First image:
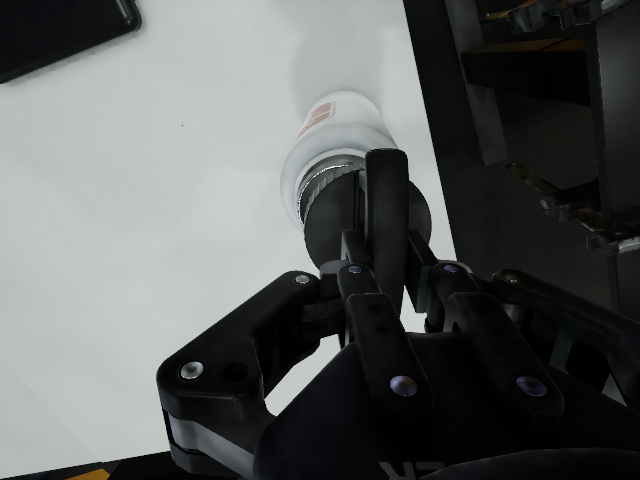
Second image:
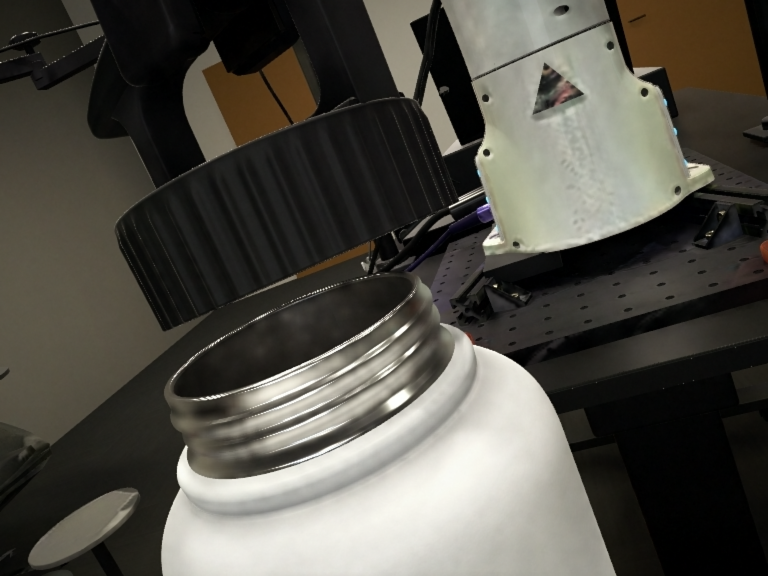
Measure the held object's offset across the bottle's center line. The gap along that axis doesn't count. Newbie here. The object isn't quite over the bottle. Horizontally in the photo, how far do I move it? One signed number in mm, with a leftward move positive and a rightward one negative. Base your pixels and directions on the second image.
+10 mm
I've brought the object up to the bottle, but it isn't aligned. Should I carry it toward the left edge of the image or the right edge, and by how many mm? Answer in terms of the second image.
The left edge, 10 mm
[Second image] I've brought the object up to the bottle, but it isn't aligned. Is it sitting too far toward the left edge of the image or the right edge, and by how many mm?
The right edge, 10 mm
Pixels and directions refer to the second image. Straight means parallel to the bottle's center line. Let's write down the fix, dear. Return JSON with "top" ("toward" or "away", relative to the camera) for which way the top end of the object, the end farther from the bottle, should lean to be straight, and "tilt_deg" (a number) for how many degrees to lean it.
{"top": "toward", "tilt_deg": 9.0}
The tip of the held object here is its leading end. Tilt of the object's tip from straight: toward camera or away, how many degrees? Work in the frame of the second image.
Toward, 9.0°
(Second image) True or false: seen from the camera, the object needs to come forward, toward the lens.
True
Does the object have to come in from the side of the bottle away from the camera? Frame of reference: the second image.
Yes
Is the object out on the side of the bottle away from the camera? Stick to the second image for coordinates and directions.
Yes
